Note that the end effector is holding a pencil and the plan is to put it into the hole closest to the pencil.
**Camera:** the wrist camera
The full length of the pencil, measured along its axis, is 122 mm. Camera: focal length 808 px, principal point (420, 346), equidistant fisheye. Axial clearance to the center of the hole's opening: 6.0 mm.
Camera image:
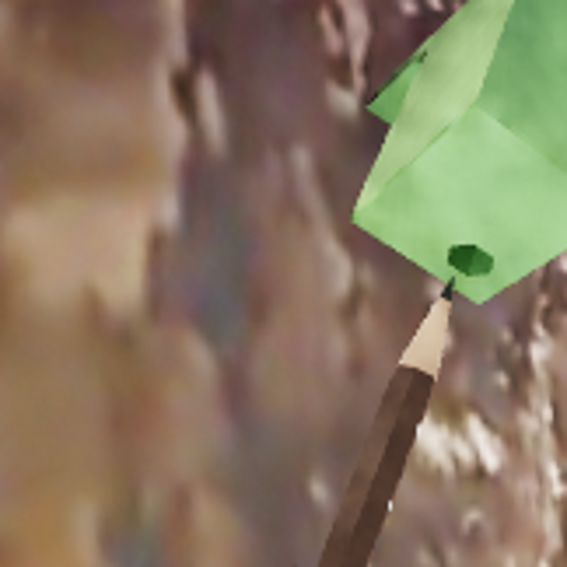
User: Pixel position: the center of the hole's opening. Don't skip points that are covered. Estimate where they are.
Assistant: (470, 260)
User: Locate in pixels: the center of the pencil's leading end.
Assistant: (453, 278)
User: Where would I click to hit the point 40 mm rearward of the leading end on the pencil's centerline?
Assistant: (357, 529)
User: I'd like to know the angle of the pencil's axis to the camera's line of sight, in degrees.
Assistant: 67 degrees
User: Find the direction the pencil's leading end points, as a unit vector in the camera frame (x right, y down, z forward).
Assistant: [0.34, -0.89, 0.30]
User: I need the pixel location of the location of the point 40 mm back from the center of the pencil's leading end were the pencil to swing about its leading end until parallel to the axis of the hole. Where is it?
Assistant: (374, 519)
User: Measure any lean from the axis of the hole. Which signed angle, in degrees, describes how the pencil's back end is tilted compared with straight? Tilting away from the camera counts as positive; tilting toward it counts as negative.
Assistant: +15°
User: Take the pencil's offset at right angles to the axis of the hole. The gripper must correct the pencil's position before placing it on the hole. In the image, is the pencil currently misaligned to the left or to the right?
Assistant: To the left
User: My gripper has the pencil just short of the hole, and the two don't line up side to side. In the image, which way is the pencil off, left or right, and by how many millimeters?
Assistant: Left, 1.7 mm
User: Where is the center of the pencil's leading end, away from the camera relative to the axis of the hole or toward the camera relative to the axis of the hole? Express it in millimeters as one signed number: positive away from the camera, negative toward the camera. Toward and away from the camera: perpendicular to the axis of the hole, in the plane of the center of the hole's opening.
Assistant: -2.0
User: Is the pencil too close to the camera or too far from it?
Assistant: Too close
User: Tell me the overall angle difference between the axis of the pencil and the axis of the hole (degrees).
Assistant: 15 degrees
